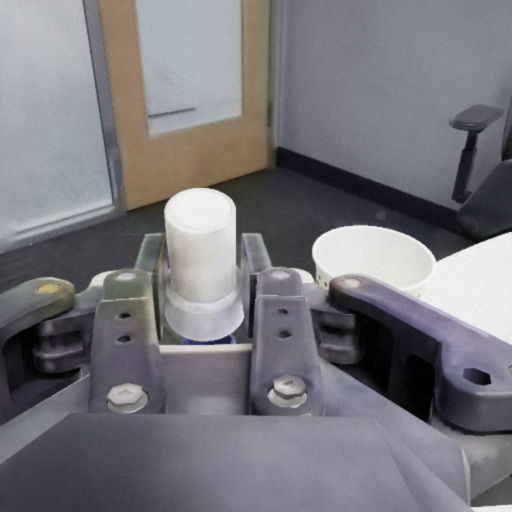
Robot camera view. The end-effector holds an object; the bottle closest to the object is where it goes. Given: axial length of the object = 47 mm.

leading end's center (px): (205, 309)
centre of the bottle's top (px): (207, 342)
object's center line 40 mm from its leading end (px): (201, 225)
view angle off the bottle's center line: 50°
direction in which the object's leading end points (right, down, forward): [-0.04, 0.72, 0.69]
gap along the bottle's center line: 26.7 mm
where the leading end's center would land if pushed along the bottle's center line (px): (208, 365)
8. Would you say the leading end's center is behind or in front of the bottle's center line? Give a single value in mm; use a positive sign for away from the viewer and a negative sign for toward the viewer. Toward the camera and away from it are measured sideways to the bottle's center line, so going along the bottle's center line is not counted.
-13.9
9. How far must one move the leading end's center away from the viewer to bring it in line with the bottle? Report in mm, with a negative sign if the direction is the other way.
13.9
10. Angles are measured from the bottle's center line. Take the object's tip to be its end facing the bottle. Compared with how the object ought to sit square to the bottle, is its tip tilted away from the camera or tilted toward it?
Away from the camera
